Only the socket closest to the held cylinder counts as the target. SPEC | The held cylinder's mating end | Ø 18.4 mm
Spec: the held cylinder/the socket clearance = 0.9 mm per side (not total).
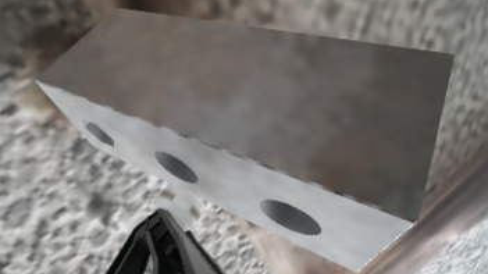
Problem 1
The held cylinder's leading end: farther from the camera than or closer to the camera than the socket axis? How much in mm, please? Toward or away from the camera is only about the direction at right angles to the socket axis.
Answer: farther, 2 mm

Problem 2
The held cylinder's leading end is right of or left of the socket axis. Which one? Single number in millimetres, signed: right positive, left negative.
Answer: 9

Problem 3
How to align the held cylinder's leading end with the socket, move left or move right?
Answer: left
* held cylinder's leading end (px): [186, 193]
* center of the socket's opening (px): [175, 167]
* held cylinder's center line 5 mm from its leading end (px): [180, 204]
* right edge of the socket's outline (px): [197, 182]
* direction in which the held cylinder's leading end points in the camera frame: [0.50, -0.77, 0.39]
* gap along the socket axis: 6 mm
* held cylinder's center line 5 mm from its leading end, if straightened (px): [180, 204]
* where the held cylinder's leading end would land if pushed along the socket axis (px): [194, 182]
